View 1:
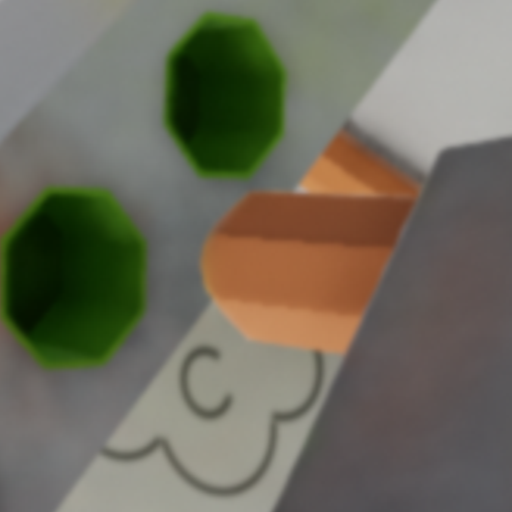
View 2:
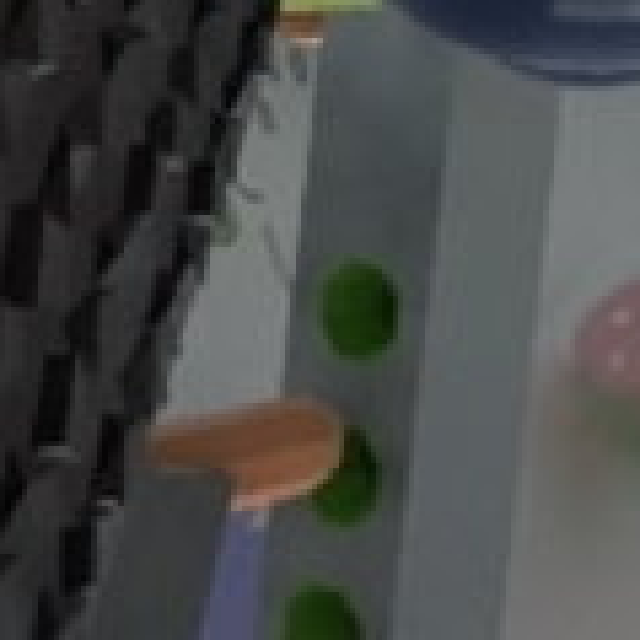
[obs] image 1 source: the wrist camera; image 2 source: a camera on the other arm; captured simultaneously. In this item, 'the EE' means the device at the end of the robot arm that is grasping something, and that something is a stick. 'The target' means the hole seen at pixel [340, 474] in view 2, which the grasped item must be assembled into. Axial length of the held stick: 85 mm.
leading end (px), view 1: [234, 261]
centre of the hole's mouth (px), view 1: [75, 278]
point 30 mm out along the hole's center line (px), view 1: [245, 305]
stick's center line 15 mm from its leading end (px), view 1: [325, 270]
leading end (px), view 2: [324, 438]
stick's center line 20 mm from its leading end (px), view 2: [248, 456]
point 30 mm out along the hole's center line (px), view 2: [231, 503]
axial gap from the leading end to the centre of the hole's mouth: 13.9 mm
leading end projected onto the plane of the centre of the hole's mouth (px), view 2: [372, 426]
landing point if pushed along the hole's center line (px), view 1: [160, 252]
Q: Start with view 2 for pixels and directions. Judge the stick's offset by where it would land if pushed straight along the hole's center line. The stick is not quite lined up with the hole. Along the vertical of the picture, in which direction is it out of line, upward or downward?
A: Upward
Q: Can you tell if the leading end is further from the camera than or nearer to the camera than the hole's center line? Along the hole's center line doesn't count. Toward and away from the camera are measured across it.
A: nearer
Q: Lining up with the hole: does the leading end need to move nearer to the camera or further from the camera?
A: further
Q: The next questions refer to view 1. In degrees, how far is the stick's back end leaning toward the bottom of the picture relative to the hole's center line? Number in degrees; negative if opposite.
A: 0
